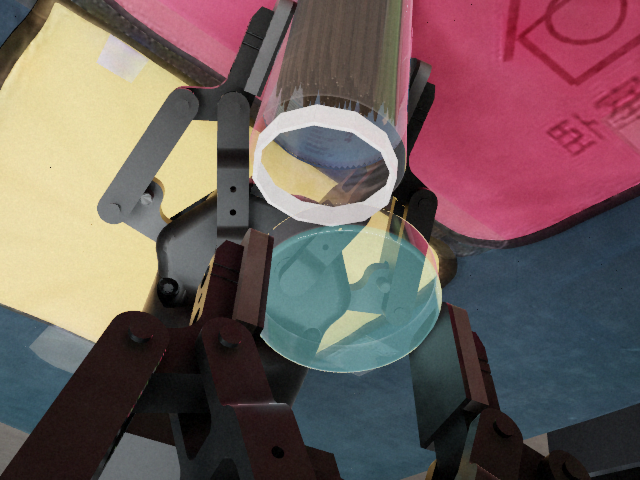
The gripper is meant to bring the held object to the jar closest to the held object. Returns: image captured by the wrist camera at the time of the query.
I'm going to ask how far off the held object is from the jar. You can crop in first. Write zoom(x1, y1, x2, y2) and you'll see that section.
zoom(160, 70, 520, 430)
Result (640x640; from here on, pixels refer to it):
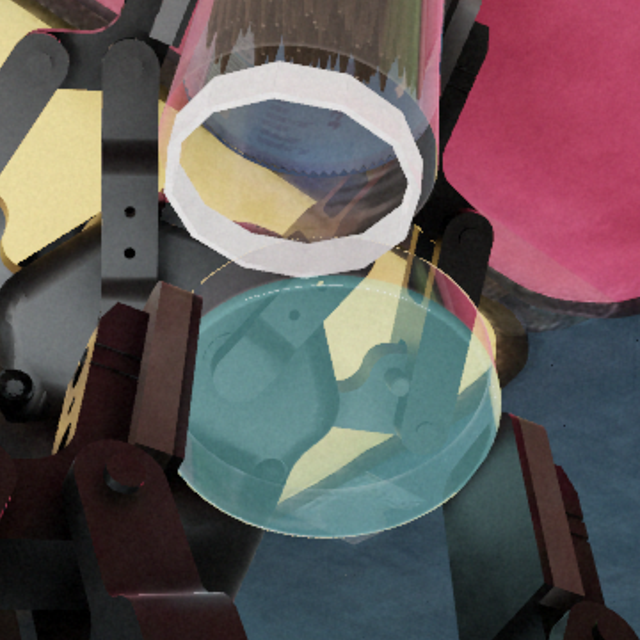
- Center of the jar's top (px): [289, 193]
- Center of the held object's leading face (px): [326, 372]
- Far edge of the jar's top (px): [280, 276]
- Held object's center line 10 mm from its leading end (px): [327, 412]
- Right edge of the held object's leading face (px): [488, 387]
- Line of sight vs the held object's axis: 39°
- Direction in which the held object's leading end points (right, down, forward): [0.01, -0.59, 0.81]
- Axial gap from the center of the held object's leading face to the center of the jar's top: 40.1 mm
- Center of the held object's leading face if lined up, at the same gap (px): [261, 362]
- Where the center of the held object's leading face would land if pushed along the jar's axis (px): [347, 201]
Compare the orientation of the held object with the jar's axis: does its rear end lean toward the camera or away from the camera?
Toward
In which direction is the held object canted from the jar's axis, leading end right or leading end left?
Left
